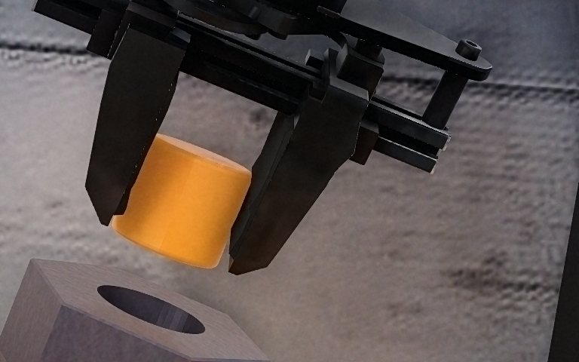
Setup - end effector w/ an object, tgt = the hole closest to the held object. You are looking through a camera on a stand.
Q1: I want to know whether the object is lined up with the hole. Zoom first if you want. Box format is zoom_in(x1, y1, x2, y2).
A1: zoom_in(0, 42, 320, 362)
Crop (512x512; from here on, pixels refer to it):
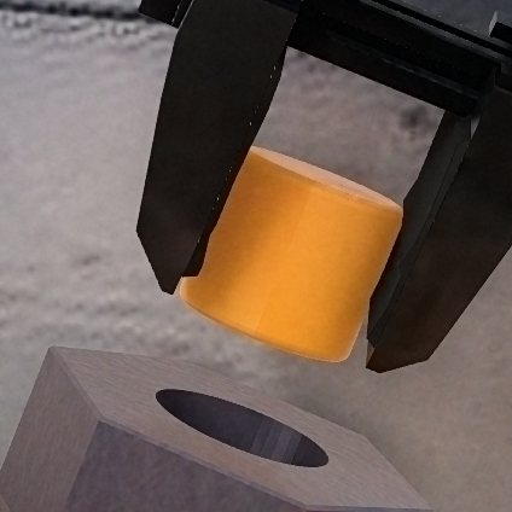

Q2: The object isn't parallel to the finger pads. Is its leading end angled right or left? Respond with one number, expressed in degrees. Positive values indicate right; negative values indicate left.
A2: 1

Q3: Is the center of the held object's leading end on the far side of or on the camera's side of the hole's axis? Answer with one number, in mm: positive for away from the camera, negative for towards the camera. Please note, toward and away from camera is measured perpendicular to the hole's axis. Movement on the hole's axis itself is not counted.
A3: -0.1
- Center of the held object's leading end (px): (261, 329)
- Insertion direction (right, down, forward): [-0.38, 0.92, 0.13]
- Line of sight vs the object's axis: 81 degrees
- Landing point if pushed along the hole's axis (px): (225, 420)
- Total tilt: 3 degrees
